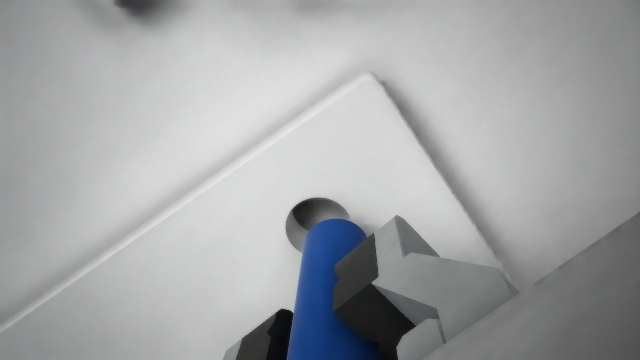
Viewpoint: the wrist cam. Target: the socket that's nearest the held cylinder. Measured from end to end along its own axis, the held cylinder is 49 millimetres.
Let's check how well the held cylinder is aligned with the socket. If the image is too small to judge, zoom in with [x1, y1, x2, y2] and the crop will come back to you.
[220, 120, 460, 360]
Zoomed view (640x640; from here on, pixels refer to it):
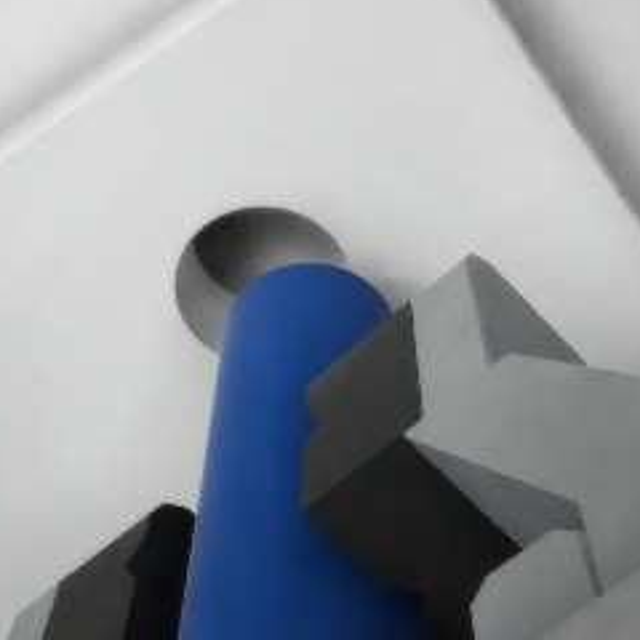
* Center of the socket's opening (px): (263, 289)
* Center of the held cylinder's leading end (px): (310, 339)
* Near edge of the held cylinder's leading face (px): (316, 260)
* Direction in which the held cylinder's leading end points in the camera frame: [0.04, -0.36, 0.93]
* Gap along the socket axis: 6.3 mm
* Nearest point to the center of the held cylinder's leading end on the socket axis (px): (260, 321)
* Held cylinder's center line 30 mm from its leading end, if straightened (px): (304, 554)
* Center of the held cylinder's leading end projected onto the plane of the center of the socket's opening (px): (311, 306)

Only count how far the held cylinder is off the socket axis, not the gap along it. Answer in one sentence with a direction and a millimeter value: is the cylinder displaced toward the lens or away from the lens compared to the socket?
It is displaced 1.4 mm away from the lens.

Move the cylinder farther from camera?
No

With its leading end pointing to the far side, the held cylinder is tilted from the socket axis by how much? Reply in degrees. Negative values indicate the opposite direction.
-0.2
